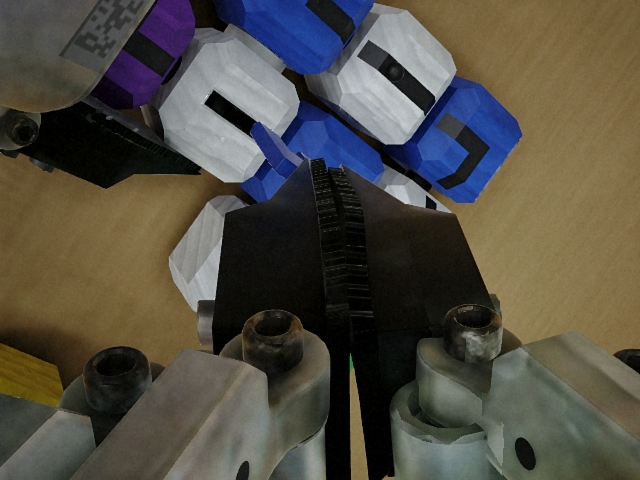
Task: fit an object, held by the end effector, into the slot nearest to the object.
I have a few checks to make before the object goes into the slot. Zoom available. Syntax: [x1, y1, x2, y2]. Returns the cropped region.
[150, 20, 370, 240]
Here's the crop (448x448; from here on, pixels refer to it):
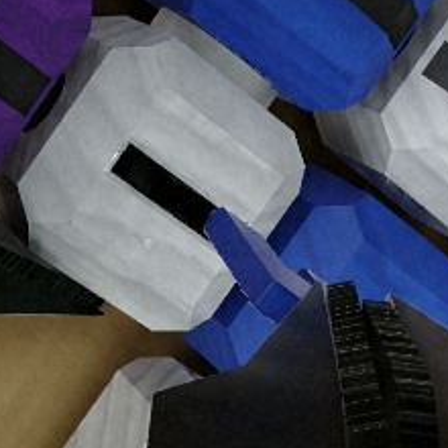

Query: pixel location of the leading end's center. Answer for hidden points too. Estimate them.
(266, 252)

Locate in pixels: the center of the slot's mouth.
(178, 199)

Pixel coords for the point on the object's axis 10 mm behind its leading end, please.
(293, 290)

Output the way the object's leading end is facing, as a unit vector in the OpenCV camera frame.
[-0.29, -0.45, 0.84]

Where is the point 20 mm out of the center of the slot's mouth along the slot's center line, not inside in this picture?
(244, 244)

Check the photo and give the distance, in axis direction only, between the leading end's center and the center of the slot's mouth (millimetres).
27.7

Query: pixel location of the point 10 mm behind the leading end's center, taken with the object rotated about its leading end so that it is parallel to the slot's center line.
(307, 281)

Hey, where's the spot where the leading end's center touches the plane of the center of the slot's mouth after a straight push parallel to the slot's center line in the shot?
(171, 188)

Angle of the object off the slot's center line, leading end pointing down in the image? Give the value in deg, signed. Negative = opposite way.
-4.0

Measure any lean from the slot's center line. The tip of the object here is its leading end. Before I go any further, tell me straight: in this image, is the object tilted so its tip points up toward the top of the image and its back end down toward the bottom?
Yes

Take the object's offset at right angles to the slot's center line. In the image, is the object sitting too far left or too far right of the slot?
Left

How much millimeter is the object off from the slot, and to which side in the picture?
0.7 mm to the left

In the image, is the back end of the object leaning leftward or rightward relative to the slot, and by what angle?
Leftward, 8.0°

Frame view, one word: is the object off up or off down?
up

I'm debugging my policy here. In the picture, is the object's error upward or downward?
Upward
